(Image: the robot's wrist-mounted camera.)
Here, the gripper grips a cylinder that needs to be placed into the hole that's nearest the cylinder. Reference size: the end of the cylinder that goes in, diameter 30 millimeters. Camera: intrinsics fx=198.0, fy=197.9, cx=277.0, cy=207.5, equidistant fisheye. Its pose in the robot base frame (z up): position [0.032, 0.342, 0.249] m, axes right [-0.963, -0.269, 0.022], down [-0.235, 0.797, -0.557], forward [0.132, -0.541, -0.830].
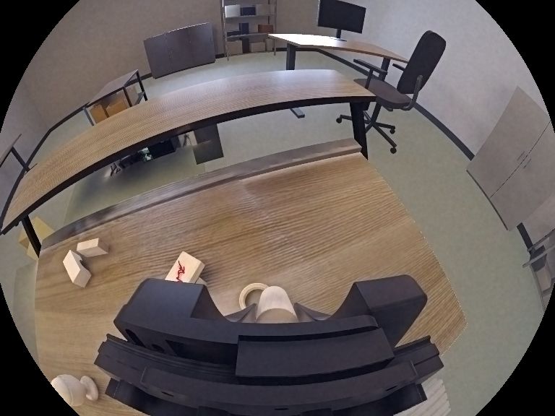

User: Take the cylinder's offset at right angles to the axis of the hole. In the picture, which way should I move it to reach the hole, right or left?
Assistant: left

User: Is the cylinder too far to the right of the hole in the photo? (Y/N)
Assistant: Y

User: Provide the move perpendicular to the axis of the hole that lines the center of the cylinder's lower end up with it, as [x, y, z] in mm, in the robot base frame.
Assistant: [18.7, 4.8, 0.0]

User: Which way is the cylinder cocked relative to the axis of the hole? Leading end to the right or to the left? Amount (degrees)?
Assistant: Left, 1°

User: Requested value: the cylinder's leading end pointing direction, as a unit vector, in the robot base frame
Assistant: [0.10, -0.33, -0.94]

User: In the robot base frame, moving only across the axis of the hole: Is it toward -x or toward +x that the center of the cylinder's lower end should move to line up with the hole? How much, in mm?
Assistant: +x, 18.7 mm

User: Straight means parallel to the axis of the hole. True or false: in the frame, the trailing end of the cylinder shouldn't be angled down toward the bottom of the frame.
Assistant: True

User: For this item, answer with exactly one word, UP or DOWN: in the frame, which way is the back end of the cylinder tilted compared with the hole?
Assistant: DOWN
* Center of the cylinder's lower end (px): (274, 299)
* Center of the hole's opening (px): (257, 300)
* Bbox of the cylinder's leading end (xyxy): [260, 286, 288, 312]
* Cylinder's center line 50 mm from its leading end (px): (275, 312)
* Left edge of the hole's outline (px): (242, 299)
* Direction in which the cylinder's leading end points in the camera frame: [-0.03, 0.24, 0.97]

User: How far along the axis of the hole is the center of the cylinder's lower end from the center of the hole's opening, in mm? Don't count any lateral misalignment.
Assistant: Hard to tell when looking along the axis: probably 3 to 28 mm. A side view would settle it.
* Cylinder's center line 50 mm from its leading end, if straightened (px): (274, 291)
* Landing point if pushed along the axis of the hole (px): (274, 300)
